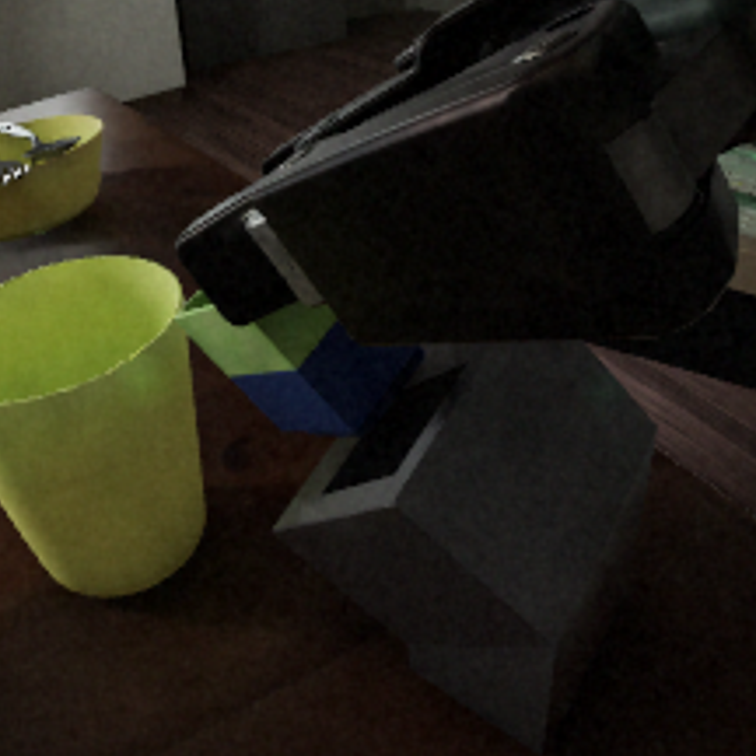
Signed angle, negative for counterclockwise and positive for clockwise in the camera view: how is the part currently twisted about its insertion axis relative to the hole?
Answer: 5°

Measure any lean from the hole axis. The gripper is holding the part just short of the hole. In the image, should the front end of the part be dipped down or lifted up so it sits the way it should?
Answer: up

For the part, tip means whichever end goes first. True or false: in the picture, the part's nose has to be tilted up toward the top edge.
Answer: True

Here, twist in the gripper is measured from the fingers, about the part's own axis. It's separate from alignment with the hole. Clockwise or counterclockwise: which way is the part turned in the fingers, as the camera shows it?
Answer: clockwise

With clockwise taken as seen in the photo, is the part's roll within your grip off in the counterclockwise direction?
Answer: No

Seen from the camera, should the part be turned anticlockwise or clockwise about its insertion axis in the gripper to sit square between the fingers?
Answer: Anticlockwise

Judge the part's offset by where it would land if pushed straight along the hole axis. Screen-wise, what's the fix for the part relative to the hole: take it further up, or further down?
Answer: Take it further down on the screen.

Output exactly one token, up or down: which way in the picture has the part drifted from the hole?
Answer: up

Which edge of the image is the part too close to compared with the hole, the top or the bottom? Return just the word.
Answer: top

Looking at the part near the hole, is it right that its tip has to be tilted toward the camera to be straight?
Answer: Yes

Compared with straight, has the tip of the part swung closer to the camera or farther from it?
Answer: farther

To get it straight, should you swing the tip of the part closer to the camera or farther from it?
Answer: closer

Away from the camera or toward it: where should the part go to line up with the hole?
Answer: Toward it
